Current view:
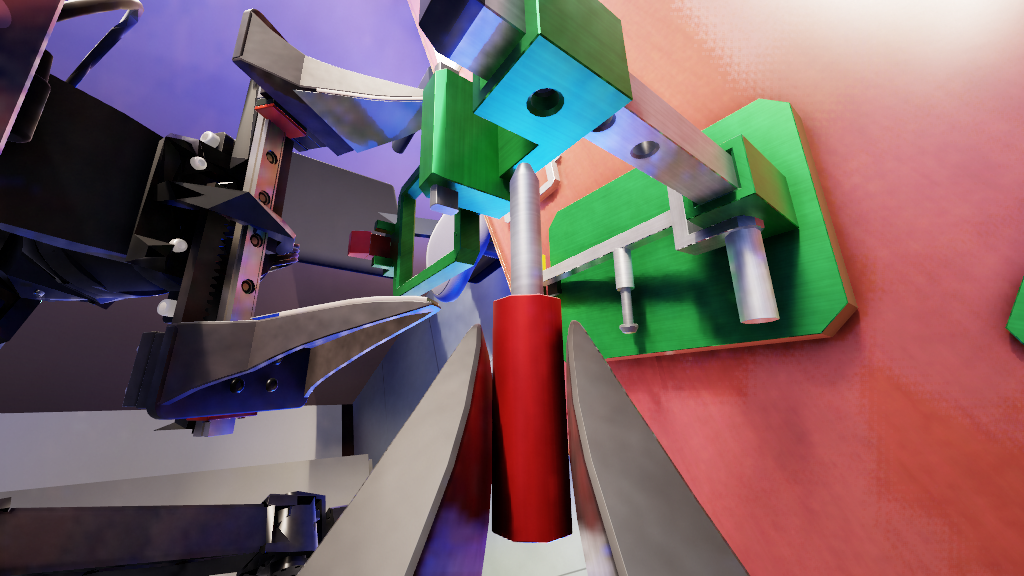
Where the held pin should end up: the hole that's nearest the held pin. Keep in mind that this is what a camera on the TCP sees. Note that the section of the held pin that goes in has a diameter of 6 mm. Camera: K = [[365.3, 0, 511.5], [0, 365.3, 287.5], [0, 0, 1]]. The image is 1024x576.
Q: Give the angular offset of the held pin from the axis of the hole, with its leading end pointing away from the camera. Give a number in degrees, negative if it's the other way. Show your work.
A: If it were straight, the held pin would be seen about 56° from end-on
It's seen about 55° from end-on
Its back end leans 56 - 55 = 1° nearer to the camera, so its leading end points further from the camera
Answer: 1
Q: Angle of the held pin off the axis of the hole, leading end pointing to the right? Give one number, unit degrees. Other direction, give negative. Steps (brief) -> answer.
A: Leading end at [524, 165]
50 mm back along its center line: [530, 425]
If it were straight, that would be at [537, 424]
The difference has a component of 7.5 px to the left
At about 6.0 px/mm, that's 7.5 / 6.0 = 1.2 mm
Its back end leans asin(1.2 / 50) = 1° that way, so its leading end points to the right
Answer: 1
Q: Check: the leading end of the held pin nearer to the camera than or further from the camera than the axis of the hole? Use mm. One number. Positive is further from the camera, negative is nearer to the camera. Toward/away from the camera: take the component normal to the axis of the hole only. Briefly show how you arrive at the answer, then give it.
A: Leading end at [524, 165], hole at [545, 102]
Gap along the axis ≈ 18.0 mm
Pushed straight in, it lands at [520, 94]
Its miss has a component of 10.8 px nearer to the camera
Scale that way ≈ 3.46 px/mm
Offset = 10.8 / 3.46 = 3.1 mm
Answer: -3.1
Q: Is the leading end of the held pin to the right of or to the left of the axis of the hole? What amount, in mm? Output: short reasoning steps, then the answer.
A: Leading end at [524, 165], hole at [545, 102]
Gap along the axis ≈ 18.0 mm
Pushed straight in, it lands at [520, 94]
Its miss has a component of 24.2 px to the left
Scale that way ≈ 4.52 px/mm
Offset = 24.2 / 4.52 = 5.4 mm
Answer: 5.4 mm left
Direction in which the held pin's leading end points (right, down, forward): [-0.01, -0.96, 0.29]
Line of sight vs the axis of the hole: 47°
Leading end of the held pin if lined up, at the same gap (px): [550, 172]
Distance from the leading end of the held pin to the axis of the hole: 6.2 mm
